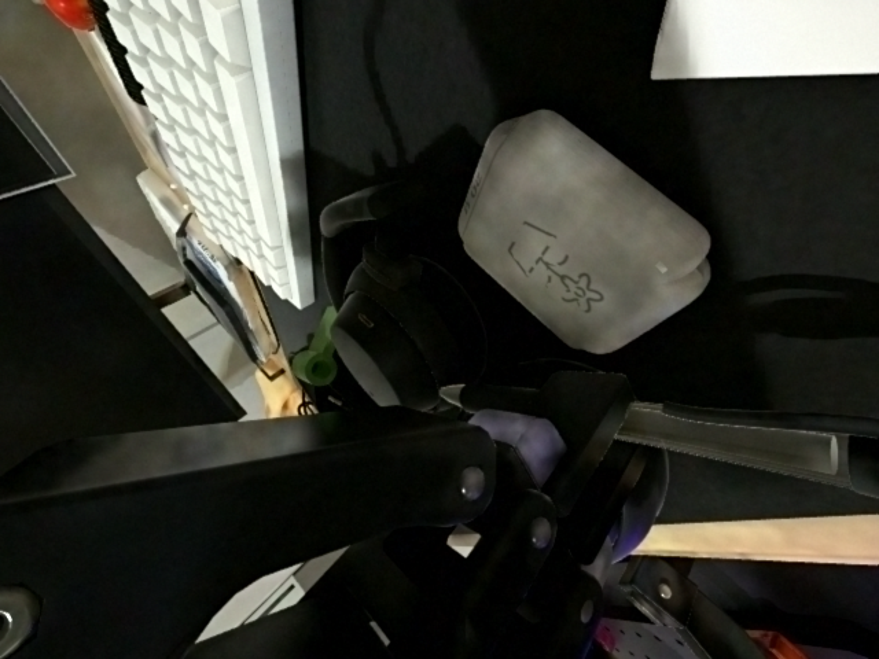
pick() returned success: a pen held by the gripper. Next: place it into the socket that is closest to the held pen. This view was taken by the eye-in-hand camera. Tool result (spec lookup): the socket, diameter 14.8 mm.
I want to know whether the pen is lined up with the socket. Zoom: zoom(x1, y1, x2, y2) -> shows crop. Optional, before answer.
zoom(220, 220, 500, 500)
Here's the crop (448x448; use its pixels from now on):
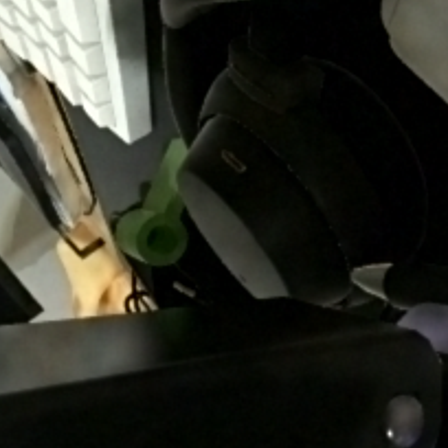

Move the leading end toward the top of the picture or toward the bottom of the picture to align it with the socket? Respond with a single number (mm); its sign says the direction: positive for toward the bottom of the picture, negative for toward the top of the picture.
6.5

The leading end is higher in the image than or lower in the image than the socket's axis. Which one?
higher

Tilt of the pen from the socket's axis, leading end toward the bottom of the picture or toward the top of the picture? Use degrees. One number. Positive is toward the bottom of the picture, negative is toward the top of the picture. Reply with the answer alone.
3
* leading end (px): (356, 275)
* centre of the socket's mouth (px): (162, 240)
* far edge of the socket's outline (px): (177, 244)
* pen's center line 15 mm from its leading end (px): (393, 281)
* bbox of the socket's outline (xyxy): [146, 224, 178, 255]
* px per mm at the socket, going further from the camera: 2.1

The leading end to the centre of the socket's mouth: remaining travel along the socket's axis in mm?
Unclear from this far: probably 129 to 160 mm. A closer look would settle it.
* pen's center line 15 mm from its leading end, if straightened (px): (393, 285)
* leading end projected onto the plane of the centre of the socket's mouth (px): (165, 226)
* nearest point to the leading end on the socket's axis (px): (352, 300)
